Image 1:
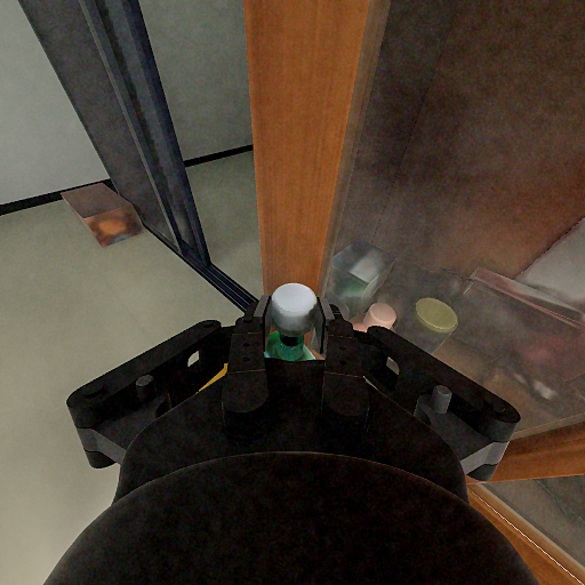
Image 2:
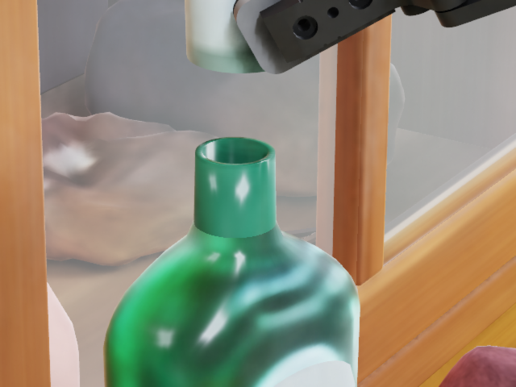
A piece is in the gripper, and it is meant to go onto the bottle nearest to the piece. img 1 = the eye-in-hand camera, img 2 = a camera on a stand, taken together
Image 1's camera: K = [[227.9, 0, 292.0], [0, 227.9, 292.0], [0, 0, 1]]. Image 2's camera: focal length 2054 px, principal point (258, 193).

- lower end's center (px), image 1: (293, 319)
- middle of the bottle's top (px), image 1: (291, 336)
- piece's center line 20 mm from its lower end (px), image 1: (294, 301)
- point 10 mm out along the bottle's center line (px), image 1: (291, 330)
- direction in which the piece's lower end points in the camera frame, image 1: [-0.03, 0.69, 0.72]
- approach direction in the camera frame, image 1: [-0.05, 0.67, 0.74]
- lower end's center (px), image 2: (244, 52)
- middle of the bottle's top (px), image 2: (235, 151)
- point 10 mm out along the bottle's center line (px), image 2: (235, 117)
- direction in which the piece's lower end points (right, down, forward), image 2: [0.02, 0.91, 0.41]
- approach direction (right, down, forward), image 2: [-0.01, 0.92, 0.39]
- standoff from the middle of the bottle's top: 28.4 mm
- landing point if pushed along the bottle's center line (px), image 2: (243, 150)
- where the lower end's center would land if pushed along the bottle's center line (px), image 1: (291, 339)
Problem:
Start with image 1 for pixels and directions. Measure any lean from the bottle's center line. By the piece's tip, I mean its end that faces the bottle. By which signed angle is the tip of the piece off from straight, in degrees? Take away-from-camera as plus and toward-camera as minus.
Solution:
-2°
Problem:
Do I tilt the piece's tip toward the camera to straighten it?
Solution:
No.
